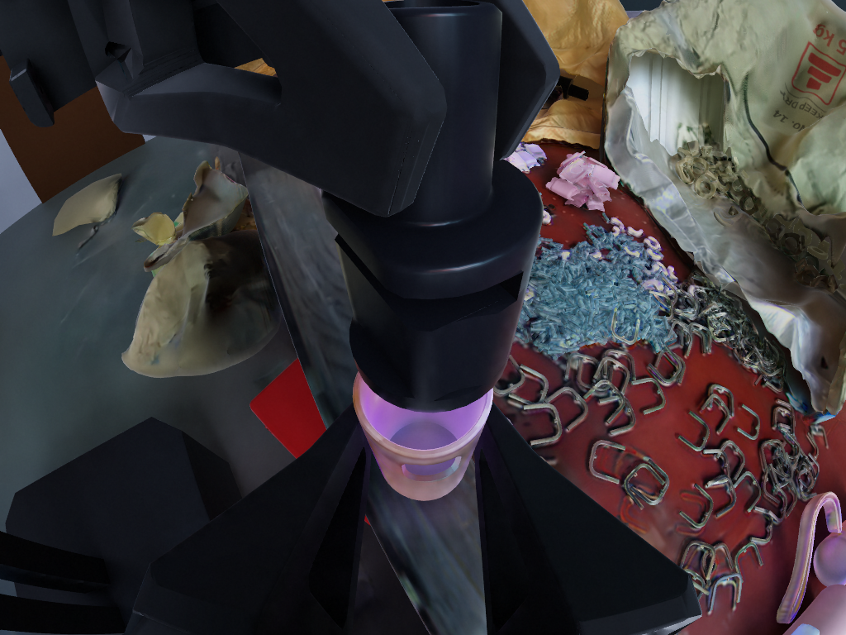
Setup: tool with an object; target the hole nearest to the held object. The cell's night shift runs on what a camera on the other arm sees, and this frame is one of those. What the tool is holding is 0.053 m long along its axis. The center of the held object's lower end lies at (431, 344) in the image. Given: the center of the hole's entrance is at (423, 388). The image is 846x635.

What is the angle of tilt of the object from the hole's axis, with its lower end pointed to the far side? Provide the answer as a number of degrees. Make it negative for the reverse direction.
-2.5
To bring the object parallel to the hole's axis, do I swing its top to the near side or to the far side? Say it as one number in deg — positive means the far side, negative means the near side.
-2.5
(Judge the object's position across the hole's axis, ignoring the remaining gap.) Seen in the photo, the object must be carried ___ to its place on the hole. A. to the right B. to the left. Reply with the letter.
B
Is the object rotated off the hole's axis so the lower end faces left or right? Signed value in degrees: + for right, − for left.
+1.4
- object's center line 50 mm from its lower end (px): (422, 29)
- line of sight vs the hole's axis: 25.8 degrees
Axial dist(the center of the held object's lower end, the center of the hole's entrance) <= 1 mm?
no
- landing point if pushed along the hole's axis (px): (430, 390)
